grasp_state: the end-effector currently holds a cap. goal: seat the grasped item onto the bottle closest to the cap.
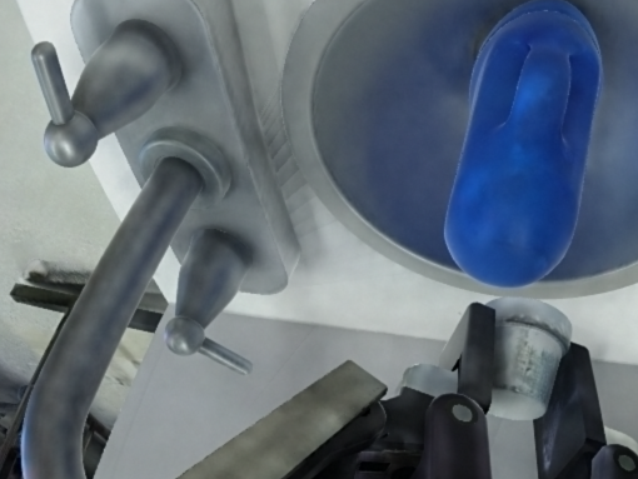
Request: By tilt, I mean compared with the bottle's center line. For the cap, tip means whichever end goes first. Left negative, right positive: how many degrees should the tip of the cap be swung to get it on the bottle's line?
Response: -4°
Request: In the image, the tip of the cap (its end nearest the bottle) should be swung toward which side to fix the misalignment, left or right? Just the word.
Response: left
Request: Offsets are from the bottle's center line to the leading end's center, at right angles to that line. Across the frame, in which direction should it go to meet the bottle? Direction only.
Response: left
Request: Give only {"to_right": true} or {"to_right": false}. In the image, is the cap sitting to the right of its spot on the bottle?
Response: {"to_right": true}
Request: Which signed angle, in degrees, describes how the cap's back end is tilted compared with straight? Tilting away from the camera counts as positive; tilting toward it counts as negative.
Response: +4°
